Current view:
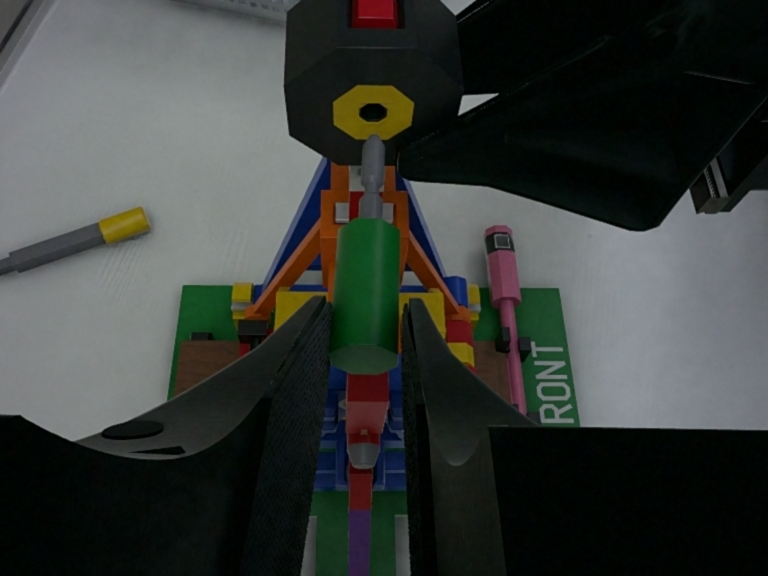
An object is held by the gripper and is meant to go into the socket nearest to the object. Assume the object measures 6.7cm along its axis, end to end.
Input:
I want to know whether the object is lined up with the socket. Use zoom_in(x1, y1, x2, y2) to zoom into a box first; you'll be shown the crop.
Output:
zoom_in(280, 60, 460, 240)
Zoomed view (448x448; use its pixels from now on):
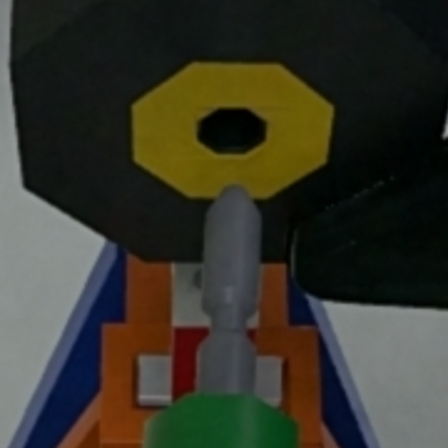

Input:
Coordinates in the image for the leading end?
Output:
[234, 192]

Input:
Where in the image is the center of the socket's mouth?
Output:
[232, 133]

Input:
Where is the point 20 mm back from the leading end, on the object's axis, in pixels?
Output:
[228, 334]

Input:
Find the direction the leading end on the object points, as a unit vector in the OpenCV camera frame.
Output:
[0.03, -0.85, 0.53]

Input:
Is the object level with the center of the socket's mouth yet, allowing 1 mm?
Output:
No

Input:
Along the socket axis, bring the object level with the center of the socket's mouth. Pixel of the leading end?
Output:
[232, 130]

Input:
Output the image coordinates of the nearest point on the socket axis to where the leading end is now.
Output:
[234, 195]

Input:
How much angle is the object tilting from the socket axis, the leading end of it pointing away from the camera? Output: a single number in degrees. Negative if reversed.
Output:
6

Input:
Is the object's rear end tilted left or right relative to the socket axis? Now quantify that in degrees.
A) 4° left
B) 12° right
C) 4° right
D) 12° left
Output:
A

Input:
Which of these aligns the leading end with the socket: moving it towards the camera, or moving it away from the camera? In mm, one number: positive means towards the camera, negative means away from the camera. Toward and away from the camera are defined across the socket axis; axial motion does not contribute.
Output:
-0.5
